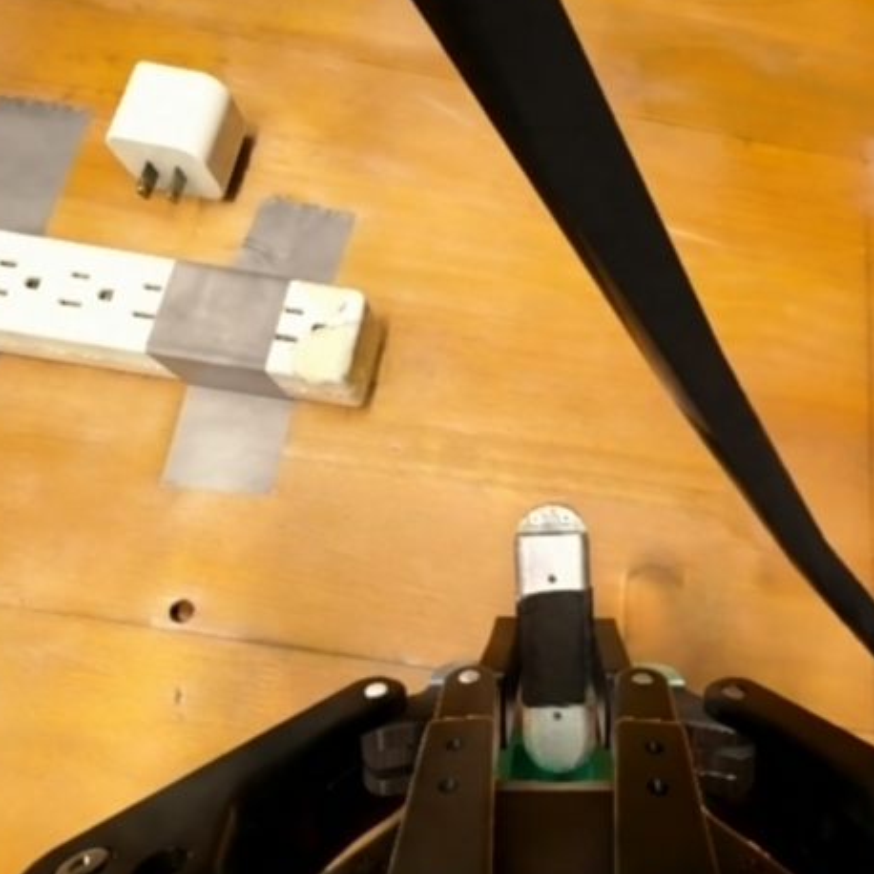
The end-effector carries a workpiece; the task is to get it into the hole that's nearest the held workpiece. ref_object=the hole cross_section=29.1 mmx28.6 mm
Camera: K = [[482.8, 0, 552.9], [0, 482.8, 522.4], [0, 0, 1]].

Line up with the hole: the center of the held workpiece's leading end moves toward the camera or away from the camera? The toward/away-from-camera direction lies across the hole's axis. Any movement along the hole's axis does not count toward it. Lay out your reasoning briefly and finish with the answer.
Leading end at (560, 754), hole at (552, 783)
Gap along the axis ≈ 3.7 mm
Pushed straight in, it lands at (558, 762)
Its miss has a component of 22.1 px away from the camera
Scale that way ≈ 2.39 px/mm
Offset = 22.1 / 2.39 = 9.2 mm
Answer: toward
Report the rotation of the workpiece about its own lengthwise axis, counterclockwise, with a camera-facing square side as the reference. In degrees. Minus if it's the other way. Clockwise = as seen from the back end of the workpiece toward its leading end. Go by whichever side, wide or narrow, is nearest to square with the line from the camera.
-1
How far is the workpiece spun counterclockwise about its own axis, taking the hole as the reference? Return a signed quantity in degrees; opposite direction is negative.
-1
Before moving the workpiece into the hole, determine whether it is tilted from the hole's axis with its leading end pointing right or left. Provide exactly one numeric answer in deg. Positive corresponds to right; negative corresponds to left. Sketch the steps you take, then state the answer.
Leading end at (560, 754)
50 mm back along its center line: (554, 615)
If it were straight, that would be at (588, 633)
The difference has a component of 37.5 px left
At about 3.1 px/mm, that's 37.5 / 3.1 = 12.1 mm
Its back end leans asin(12.1 / 50) = 14° that way, so its leading end points right
Answer: 14
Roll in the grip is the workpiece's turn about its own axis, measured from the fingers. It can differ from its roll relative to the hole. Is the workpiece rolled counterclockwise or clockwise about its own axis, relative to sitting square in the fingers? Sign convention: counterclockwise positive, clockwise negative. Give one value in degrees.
0
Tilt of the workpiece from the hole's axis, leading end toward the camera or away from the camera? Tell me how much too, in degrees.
toward, 10°
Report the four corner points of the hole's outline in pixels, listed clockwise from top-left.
(513, 743), (591, 754), (597, 830), (505, 817)
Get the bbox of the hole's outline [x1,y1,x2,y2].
[505, 743, 597, 830]
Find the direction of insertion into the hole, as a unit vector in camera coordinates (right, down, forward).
[-0.17, 0.92, 0.35]
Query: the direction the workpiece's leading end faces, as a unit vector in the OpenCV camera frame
[0.04, 0.99, 0.14]
